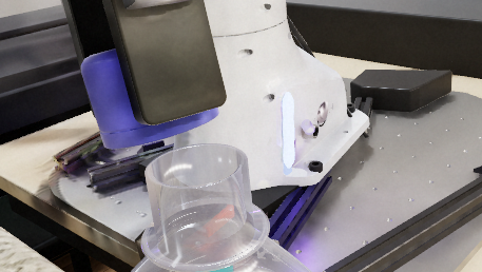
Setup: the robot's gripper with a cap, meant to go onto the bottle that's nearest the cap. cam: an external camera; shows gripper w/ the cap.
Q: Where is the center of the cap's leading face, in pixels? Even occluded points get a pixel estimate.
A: (163, 129)
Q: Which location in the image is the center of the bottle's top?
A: (196, 164)
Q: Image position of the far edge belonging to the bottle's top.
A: (192, 144)
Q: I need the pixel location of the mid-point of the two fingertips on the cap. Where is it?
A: (156, 114)
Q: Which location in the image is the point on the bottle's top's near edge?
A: (201, 188)
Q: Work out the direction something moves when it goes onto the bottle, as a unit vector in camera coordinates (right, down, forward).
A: [0.06, 0.92, 0.38]
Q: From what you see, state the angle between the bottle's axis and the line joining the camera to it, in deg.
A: 64 degrees
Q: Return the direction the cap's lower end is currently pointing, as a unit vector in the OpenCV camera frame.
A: [0.25, 0.95, 0.20]
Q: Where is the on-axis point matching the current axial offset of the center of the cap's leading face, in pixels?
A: (194, 147)
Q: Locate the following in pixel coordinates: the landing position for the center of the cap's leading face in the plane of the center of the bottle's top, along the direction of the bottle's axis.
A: (165, 145)
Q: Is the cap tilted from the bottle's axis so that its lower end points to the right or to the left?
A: Right
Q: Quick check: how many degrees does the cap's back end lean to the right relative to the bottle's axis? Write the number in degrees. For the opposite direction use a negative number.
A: -8
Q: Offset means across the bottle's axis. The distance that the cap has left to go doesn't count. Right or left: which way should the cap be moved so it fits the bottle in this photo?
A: right
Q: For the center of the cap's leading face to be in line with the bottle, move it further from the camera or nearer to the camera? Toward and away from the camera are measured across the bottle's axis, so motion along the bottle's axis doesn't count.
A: Nearer
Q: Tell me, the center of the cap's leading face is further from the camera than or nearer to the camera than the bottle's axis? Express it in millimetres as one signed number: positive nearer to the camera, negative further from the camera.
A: -14.5
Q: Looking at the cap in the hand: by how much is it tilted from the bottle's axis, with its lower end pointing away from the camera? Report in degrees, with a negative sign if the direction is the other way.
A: -13
